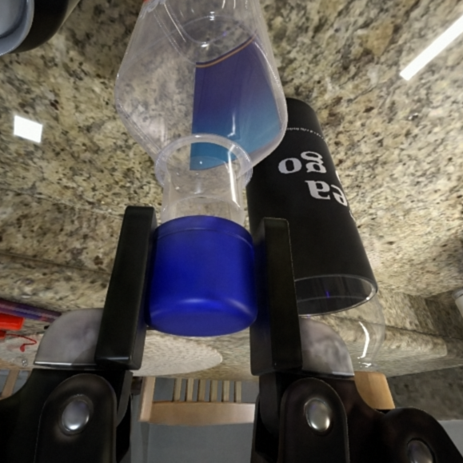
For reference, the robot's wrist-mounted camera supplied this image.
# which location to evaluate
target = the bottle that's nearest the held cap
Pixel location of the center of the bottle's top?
x=202, y=219
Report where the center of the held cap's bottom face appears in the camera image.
x=201, y=244
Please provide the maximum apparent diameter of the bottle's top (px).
85
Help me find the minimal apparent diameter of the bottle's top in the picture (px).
48
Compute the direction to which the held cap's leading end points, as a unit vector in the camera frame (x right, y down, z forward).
[-0.01, -0.80, 0.60]
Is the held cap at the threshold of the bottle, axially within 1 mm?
No
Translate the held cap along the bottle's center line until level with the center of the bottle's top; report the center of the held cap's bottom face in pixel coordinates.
x=201, y=227
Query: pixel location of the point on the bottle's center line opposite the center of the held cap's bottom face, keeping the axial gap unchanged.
x=202, y=236
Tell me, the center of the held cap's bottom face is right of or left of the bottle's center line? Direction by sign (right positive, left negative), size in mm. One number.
-0.2
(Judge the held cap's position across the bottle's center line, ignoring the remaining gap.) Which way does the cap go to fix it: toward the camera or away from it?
Toward the camera, 4.5 mm.
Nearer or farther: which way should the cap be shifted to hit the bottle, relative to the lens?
Nearer
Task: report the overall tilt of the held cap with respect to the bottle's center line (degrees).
1
